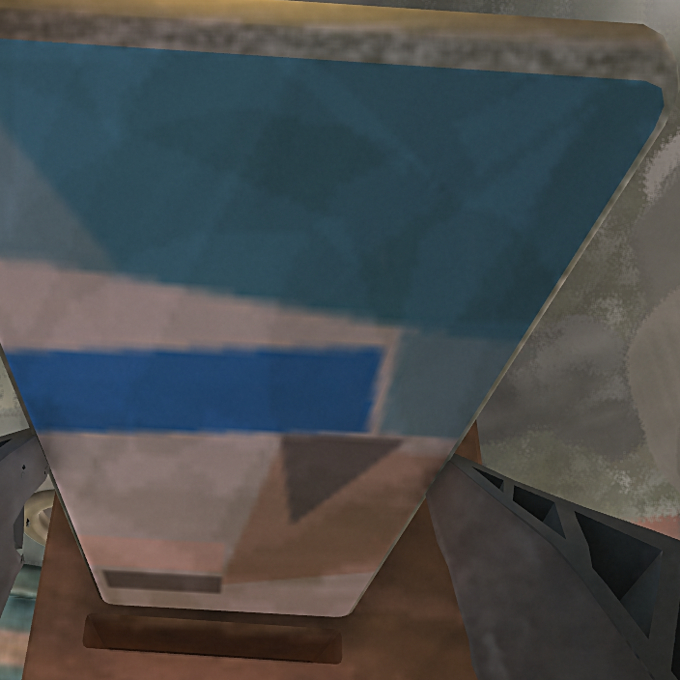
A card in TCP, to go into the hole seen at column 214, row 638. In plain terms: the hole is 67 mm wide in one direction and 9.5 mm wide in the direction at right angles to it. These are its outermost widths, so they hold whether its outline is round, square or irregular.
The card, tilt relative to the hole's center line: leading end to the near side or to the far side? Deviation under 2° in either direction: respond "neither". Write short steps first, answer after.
Leading end at (225,601)
50 mm back along its center line: (237,482)
If it were straight, that would be at (244,497)
The difference has a component of 14.0 px to the far side
At about 4.98 px/mm, that's 14.0 / 4.98 = 2.8 mm
Its tail end leans asin(2.8 / 50) = 3° that way, so its leading end points to the near side
=> near side

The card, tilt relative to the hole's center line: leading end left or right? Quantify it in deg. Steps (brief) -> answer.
Leading end at (225,601)
50 mm back along its center line: (237,482)
If it were straight, that would be at (244,497)
The difference has a component of 8.7 px left
At about 5.77 px/mm, that's 8.7 / 5.77 = 1.5 mm
Its tail end leans asin(1.5 / 50) = 2° that way, so its leading end points right
=> right, 2°

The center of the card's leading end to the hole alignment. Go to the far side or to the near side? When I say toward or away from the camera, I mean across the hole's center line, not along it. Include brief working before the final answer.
Leading end at (225,601), hole at (214,638)
Gap along the axis ≈ 3.6 mm
Pushed straight in, it lands at (224,606)
Its miss has a component of 33.7 px to the far side
Scale that way ≈ 3.61 px/mm
Offset = 33.7 / 3.61 = 9.3 mm
=> near side
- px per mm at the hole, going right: 3.9
